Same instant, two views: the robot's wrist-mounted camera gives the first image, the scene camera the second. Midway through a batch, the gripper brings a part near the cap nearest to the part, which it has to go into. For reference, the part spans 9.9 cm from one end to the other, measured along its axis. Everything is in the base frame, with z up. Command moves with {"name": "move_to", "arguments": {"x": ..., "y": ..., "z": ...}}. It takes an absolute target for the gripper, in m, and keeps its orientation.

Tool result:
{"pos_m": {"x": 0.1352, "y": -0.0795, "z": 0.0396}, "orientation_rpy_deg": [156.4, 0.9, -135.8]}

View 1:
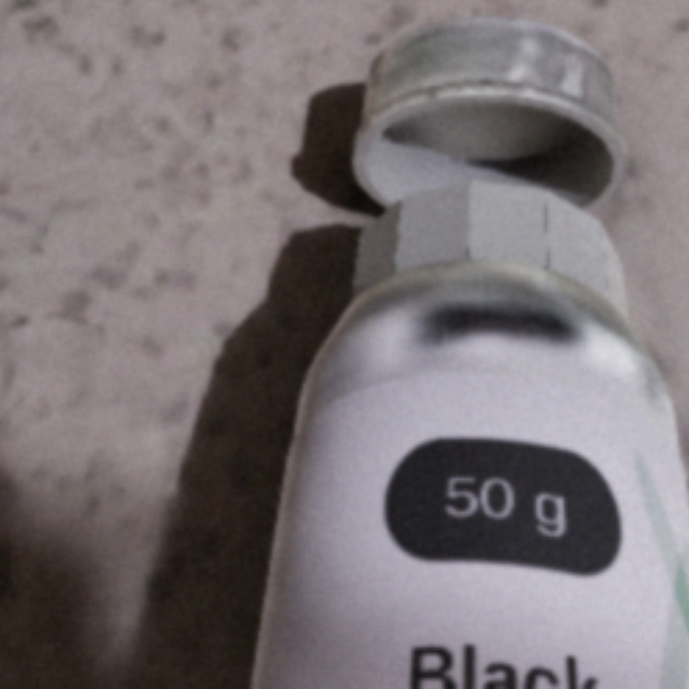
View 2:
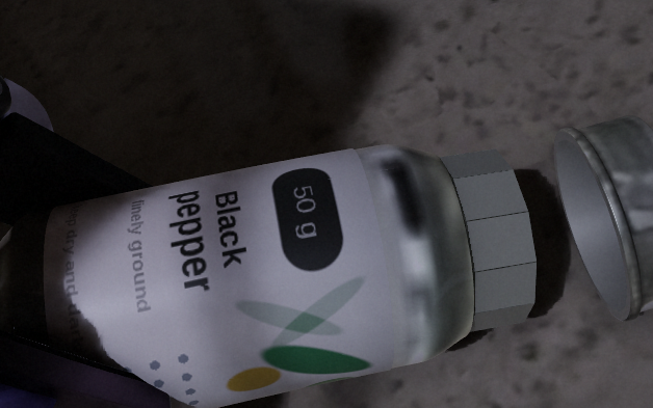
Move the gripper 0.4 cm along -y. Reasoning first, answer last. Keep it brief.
Now at {"x": 0.1352, "y": -0.0795, "z": 0.0396}
Move by {"x": 0.0000, "y": -0.0040, "z": 0.0000}
x: 0.1352 + 0.0000 = 0.1352
y: -0.0795 - 0.0040 = -0.0835
z: 0.0396 + 0.0000 = 0.0396
Answer: {"name": "move_to", "arguments": {"x": 0.1352, "y": -0.0835, "z": 0.0396}}
